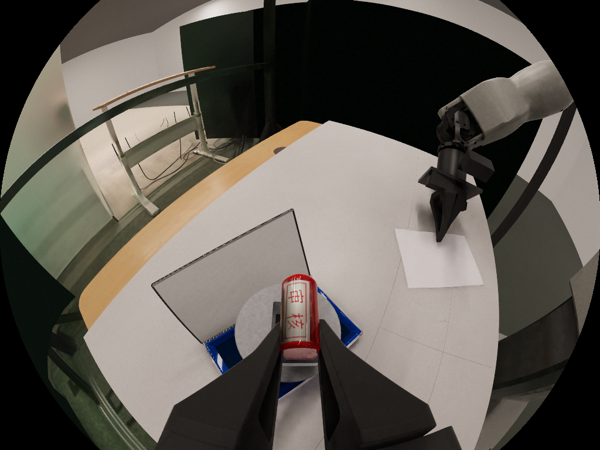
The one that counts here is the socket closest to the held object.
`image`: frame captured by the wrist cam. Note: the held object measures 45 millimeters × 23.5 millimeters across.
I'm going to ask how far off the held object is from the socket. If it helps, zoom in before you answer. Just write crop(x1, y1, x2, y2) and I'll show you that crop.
crop(230, 270, 380, 420)
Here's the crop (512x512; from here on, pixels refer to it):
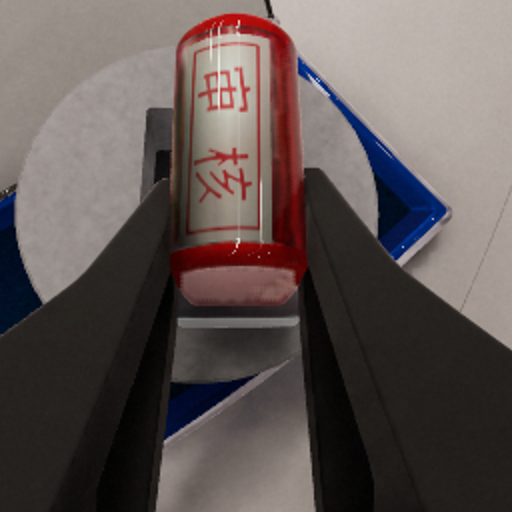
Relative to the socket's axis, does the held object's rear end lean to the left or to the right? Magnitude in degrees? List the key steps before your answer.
Lower end at (236, 222)
50 mm back along its center line: (237, 137)
If it were straight, that would be at (248, 149)
The difference has a component of 11.0 px to the left
At about 7.07 px/mm, that's 11.0 / 7.07 = 1.6 mm
Its rear end leans asin(1.6 / 50) = 2° that way, so its lower end points to the right
Answer: Left, 2°
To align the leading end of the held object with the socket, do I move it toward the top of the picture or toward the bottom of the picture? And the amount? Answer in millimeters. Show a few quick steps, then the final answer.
Lower end at (236, 222), socket at (195, 203)
Gap along the axis ≈ 8.1 mm
Pushed straight in, it lands at (235, 230)
Its miss has a component of 25.5 px toward the bottom of the picture
Scale that way ≈ 4.33 px/mm
Offset = 25.5 / 4.33 = 5.9 mm
Answer: Up, 5.9 mm
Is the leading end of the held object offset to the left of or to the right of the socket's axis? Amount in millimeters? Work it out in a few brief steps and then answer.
Lower end at (236, 222), socket at (195, 203)
Gap along the axis ≈ 8.1 mm
Pushed straight in, it lands at (235, 230)
Its miss has a component of 39.6 px to the right
Scale that way ≈ 4.65 px/mm
Offset = 39.6 / 4.65 = 8.5 mm
Answer: Right, 8.5 mm
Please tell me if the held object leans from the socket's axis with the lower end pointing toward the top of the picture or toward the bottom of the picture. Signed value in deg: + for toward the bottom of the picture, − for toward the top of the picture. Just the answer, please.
+2
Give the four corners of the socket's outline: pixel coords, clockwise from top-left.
(146, 106), (252, 110), (251, 306), (133, 301)
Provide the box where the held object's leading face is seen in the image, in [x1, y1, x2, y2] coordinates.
[176, 123, 298, 327]
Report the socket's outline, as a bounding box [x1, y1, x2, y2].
[133, 106, 252, 306]
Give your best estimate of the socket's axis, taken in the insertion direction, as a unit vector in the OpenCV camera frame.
[-0.04, 0.68, 0.73]
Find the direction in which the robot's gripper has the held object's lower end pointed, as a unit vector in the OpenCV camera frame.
[-0.01, 0.71, 0.71]
